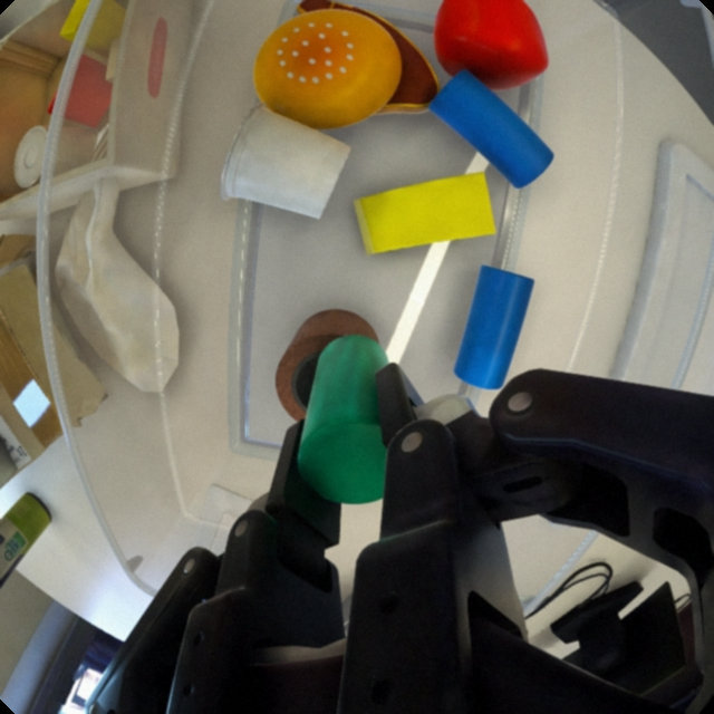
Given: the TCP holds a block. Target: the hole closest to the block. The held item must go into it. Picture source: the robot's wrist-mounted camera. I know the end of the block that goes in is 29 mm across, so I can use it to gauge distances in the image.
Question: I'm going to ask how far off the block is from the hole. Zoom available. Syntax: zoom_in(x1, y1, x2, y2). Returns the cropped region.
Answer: zoom_in(210, 280, 460, 530)
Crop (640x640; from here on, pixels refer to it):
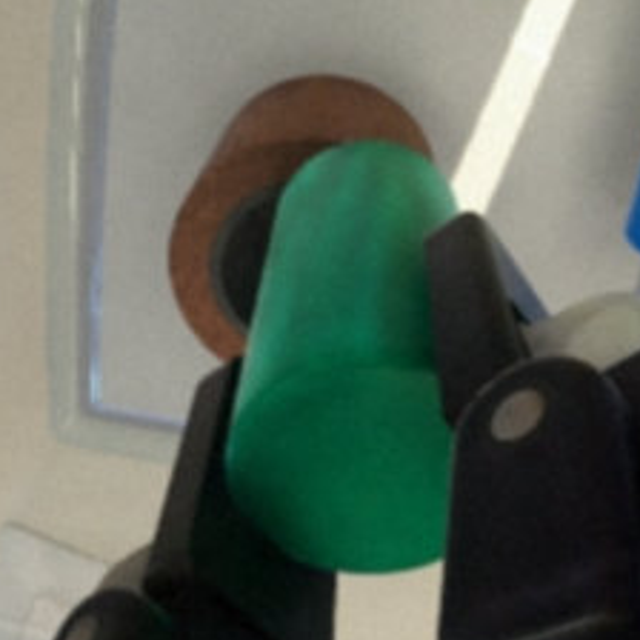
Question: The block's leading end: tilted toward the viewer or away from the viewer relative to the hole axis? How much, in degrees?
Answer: toward, 1 degree
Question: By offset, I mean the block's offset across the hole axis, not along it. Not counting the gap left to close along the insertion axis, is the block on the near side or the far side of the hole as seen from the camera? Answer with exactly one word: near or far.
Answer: near
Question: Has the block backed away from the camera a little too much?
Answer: No
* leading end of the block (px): (368, 224)
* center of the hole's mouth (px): (308, 274)
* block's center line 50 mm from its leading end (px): (368, 413)
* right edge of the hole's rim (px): (398, 283)
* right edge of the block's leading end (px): (459, 233)
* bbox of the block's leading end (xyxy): [276, 138, 459, 304]
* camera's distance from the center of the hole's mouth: 14.9 cm
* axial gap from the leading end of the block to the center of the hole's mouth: 6.7 mm
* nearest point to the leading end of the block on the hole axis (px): (305, 292)
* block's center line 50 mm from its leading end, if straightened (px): (363, 407)
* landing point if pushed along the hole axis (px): (368, 209)
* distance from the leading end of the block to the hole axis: 15.7 mm
